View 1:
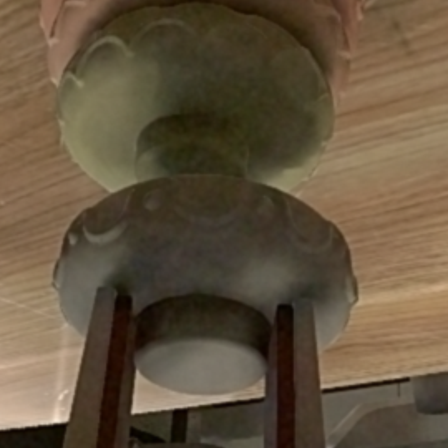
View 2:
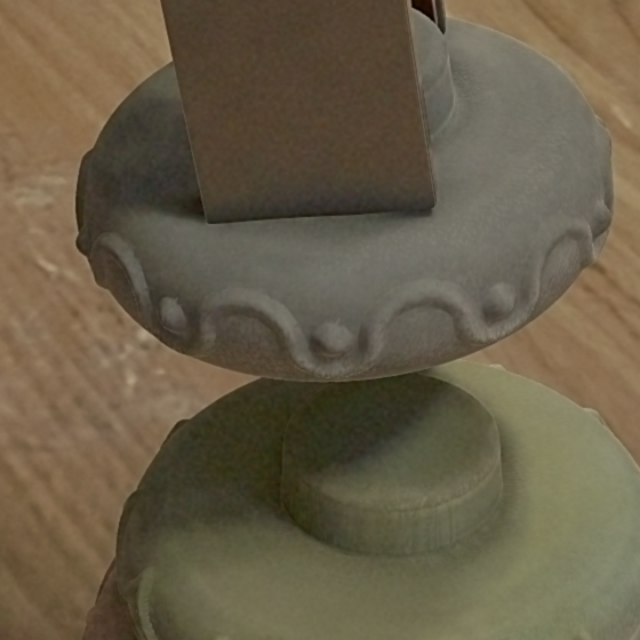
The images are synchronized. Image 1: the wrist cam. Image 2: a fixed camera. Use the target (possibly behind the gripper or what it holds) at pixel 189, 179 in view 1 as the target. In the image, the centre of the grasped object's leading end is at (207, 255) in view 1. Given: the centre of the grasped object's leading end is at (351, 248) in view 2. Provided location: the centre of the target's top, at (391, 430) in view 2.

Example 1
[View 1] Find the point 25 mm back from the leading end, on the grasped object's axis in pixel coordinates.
(200, 362)

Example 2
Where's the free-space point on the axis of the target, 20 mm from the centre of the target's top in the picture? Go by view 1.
(183, 254)

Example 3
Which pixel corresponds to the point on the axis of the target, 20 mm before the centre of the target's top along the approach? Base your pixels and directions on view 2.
(390, 293)

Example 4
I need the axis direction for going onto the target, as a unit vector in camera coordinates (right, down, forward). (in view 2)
[0.03, 0.82, 0.57]

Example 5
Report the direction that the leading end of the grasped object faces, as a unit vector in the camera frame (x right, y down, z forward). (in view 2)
[0.10, 0.82, 0.56]

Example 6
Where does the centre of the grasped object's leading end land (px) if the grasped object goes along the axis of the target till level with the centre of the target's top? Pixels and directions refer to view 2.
(353, 403)

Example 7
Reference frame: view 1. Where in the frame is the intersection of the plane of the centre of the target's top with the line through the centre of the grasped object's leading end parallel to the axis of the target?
(212, 168)

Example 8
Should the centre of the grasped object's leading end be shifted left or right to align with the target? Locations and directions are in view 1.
Left

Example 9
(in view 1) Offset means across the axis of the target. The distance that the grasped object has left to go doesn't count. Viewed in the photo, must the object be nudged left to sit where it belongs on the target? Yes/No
Yes

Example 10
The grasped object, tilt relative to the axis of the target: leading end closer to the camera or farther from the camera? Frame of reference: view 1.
Farther

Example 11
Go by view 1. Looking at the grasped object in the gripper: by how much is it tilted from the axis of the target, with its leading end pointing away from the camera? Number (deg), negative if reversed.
4

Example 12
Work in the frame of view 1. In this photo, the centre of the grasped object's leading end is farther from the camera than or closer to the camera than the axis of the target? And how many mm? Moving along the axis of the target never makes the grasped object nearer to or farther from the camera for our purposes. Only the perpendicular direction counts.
Closer, 4.8 mm

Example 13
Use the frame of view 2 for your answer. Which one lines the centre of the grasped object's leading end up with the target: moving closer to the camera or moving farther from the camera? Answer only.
Closer

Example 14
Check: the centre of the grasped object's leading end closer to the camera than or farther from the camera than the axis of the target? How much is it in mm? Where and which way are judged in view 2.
Farther, 5.4 mm

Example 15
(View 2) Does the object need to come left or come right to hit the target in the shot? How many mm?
Right, 4.4 mm
